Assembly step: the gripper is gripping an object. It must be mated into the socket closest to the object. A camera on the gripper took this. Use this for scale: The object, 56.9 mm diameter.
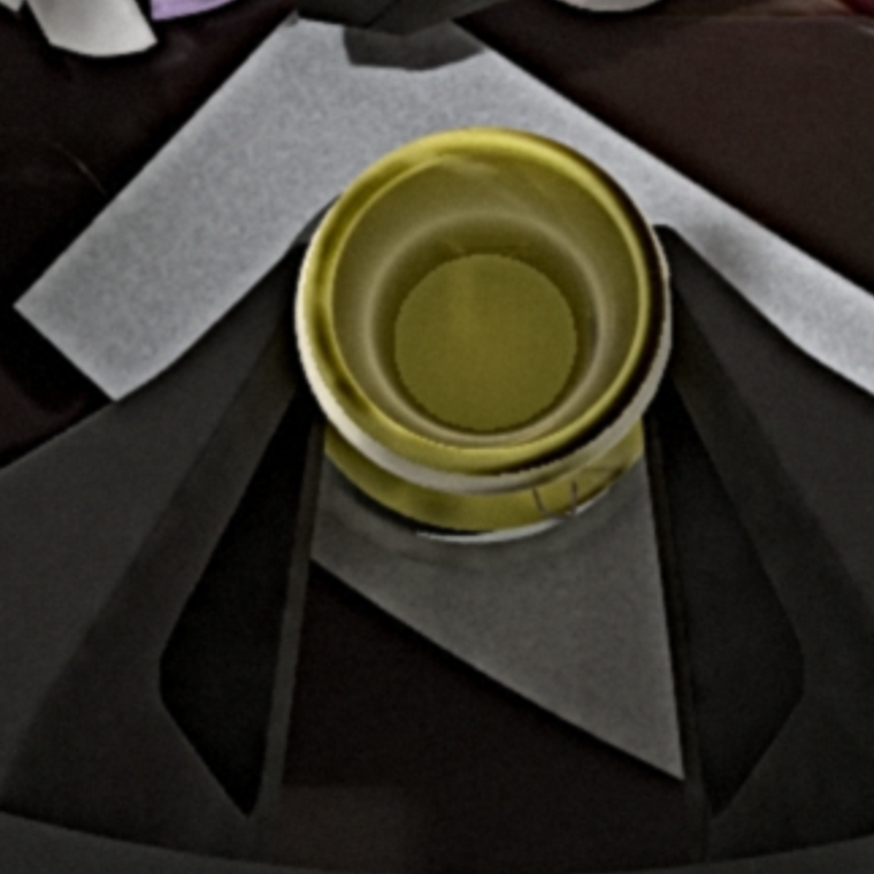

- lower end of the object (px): (484, 343)
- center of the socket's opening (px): (476, 355)
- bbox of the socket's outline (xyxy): [283, 179, 662, 542]
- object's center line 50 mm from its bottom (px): (479, 312)
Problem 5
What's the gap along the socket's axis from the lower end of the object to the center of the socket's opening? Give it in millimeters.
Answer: Hard to tell when looking along the axis: roughly 0 to 15 mm. A look from the side would settle it.
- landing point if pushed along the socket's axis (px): (479, 349)
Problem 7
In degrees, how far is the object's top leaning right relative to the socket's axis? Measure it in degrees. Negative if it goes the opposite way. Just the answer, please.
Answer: -8.6
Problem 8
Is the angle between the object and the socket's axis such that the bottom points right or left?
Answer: right
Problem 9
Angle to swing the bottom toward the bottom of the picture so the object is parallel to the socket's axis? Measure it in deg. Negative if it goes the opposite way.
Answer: 5.6
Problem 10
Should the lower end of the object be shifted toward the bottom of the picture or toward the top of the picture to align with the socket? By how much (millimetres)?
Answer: down, 1.0 mm
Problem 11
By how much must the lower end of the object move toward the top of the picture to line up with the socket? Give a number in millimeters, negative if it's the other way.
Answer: -1.0
